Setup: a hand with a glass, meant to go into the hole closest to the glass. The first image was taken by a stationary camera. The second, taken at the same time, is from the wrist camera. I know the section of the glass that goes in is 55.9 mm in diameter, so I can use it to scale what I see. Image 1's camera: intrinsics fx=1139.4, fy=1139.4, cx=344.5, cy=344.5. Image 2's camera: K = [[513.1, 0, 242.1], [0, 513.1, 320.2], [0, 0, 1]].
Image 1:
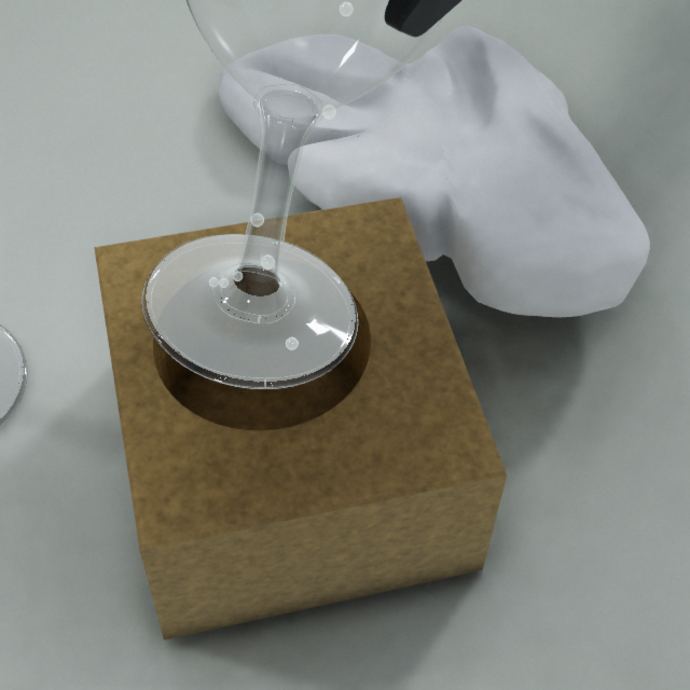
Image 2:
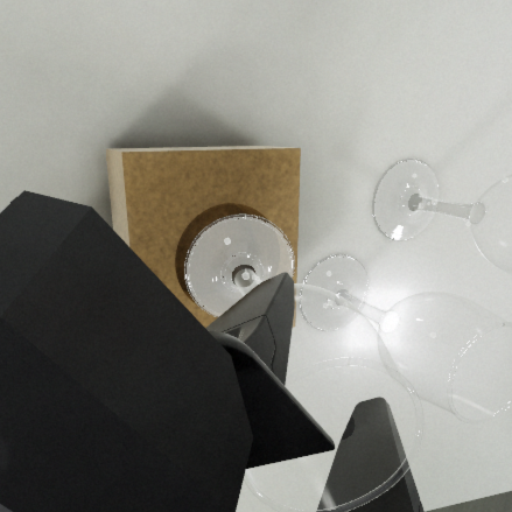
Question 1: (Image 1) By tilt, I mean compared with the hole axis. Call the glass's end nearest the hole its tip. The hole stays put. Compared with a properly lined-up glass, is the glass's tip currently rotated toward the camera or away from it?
The tip is rotated 7° toward the camera.
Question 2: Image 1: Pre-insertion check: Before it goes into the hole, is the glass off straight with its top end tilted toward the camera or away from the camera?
Its top end is tilted 7° away from the camera.
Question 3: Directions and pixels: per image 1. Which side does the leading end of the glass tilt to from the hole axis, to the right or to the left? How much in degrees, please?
left, 11°
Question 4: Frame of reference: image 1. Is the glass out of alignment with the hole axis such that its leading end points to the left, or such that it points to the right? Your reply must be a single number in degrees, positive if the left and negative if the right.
11
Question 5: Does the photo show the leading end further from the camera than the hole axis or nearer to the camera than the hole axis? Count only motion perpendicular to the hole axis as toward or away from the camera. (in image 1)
further
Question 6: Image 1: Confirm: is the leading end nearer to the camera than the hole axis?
no
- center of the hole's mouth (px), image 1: (262, 339)
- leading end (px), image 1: (250, 311)
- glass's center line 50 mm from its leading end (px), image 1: (281, 154)
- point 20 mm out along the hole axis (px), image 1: (259, 290)
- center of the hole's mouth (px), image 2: (229, 260)
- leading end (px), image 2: (239, 268)
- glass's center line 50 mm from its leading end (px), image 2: (260, 308)
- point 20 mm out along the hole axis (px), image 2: (244, 269)
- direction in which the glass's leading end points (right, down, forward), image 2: [-0.17, -0.42, 0.89]
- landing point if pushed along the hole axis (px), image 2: (233, 264)
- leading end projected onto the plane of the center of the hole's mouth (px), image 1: (252, 332)
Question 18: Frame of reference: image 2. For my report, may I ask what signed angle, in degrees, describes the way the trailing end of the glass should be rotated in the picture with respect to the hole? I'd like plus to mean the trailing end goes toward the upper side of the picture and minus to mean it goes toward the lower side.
+5°
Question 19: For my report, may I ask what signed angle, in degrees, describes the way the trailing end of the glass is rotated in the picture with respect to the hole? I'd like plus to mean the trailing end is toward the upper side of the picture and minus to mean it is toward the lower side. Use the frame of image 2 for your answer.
-5°
